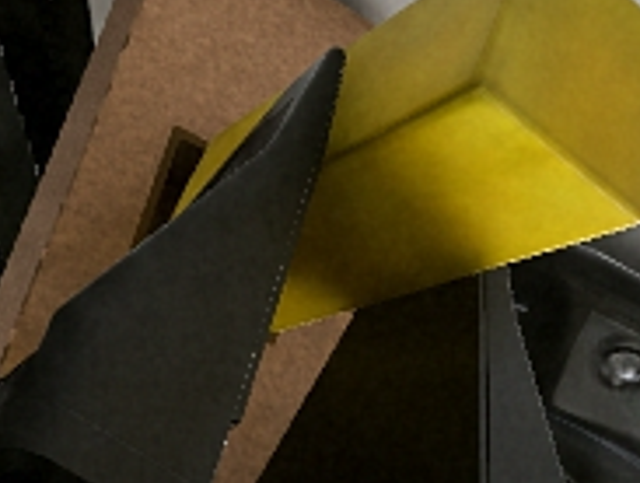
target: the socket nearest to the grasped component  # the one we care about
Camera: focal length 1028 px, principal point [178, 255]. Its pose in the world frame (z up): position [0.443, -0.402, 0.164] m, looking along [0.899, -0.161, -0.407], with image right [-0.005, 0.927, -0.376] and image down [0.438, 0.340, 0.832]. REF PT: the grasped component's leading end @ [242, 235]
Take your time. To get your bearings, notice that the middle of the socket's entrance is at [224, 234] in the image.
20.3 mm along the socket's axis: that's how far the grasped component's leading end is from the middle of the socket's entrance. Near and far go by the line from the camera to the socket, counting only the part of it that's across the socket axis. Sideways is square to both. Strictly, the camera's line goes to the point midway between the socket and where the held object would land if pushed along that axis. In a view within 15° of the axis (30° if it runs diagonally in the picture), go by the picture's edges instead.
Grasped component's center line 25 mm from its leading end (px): [318, 198]
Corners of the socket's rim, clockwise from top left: [180, 137], [305, 204], [268, 333], [134, 268]
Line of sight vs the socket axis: 32.2 deg
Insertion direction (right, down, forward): [-0.43, 0.23, 0.87]
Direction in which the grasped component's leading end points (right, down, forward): [-0.45, 0.22, 0.87]
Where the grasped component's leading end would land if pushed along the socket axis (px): [192, 260]
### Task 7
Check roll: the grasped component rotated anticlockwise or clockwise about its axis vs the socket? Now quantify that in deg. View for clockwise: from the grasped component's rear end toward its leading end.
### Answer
7.9 deg clockwise
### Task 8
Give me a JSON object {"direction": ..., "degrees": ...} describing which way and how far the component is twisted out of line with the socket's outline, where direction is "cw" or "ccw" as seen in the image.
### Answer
{"direction": "cw", "degrees": 7.9}
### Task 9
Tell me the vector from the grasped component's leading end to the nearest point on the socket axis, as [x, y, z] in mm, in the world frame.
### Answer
[1.9, 3.5, -8.6]
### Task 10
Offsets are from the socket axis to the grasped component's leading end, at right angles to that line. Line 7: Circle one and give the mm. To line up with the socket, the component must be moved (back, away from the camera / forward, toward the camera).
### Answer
Back, away from the camera, 9.3 mm
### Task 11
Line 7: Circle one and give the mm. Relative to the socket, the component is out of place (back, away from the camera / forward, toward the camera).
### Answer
Forward, toward the camera, 9.3 mm
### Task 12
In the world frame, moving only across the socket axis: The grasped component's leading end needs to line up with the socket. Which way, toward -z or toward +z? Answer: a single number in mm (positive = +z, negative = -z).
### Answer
-8.6
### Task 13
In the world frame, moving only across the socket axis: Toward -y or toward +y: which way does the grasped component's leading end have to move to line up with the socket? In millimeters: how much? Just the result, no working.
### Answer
3.5 mm +y
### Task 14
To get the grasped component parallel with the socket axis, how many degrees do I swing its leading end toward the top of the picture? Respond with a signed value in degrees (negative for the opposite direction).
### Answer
-0.8
